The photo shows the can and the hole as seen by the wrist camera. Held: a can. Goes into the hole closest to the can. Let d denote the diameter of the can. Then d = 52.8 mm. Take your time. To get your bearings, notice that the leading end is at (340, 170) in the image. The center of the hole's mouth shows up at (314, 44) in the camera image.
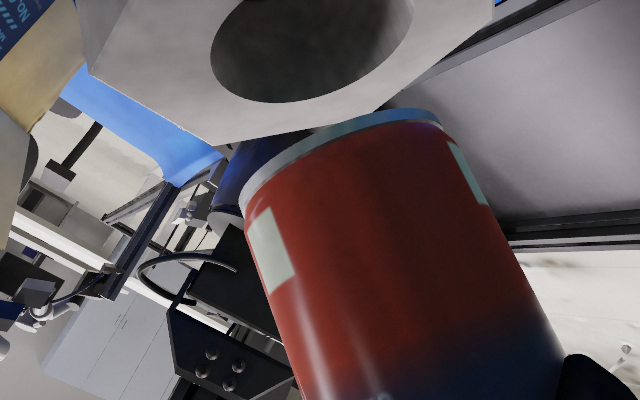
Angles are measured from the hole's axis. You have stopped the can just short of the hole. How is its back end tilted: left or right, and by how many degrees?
Right, 4.6°

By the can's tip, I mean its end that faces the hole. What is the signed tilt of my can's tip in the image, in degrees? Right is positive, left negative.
-4.6°

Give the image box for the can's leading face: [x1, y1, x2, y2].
[238, 107, 439, 218]

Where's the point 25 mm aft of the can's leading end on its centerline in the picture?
(382, 267)

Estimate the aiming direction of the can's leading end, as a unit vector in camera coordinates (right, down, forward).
[-0.36, -0.88, 0.30]

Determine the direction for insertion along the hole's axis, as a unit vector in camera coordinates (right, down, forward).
[-0.29, -0.91, 0.30]

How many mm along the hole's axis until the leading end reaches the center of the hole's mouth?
35 mm

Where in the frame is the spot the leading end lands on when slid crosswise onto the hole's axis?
(355, 164)

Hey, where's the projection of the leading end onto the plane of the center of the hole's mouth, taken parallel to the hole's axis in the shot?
(300, 51)
